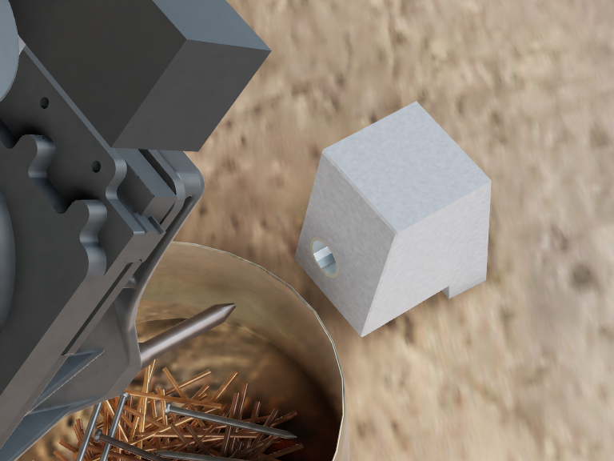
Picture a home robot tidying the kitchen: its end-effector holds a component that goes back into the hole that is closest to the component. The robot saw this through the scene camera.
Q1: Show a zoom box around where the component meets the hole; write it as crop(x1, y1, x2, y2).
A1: crop(150, 160, 380, 390)
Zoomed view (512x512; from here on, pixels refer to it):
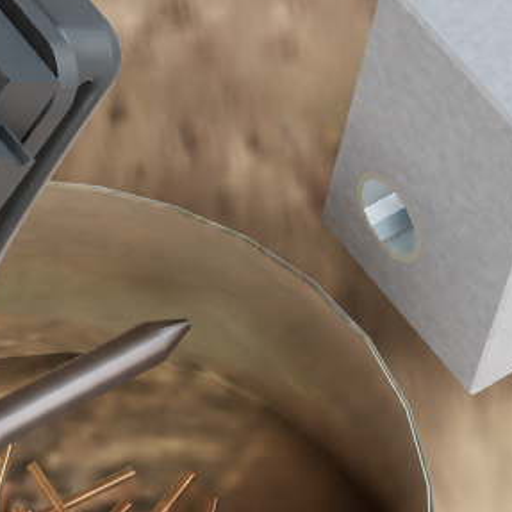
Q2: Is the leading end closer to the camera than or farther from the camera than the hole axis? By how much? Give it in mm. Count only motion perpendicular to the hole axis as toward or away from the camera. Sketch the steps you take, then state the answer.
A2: Leading end at (187, 323), hole at (388, 217)
Gap along the axis ≈ 28.8 mm
Pushed straight in, it lands at (359, 228)
Its miss has a component of 30.8 px farther from the camera
Scale that way ≈ 3.41 px/mm
Offset = 30.8 / 3.41 = 9.0 mm
=> Farther, 9.0 mm
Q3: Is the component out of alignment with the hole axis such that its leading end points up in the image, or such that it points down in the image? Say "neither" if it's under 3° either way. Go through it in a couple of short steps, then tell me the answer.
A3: Leading end at (187, 323)
20 mm back along its center line: (61, 391)
If it were straight, that would be at (62, 393)
The difference has a component of 2.4 px up in the image
At about 7.8 px/mm, that's 2.4 / 7.8 = 0.3 mm
Its back end leans asin(0.3 / 20) = 1° that way, so its leading end points down in the image
=> neither
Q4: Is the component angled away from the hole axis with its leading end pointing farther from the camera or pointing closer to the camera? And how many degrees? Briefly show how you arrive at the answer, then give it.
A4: Leading end at (187, 323)
20 mm back along its center line: (61, 391)
If it were straight, that would be at (62, 393)
The difference has a component of 0.5 px closer to the camera
At about 2.88 px/mm, that's 0.5 / 2.88 = 0.2 mm
Its back end leans asin(0.2 / 20) = 1° that way, so its leading end points farther from the camera
=> Farther, 1°
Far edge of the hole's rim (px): (371, 226)
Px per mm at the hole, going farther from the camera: 3.5
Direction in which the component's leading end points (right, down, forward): [0.78, -0.41, 0.46]
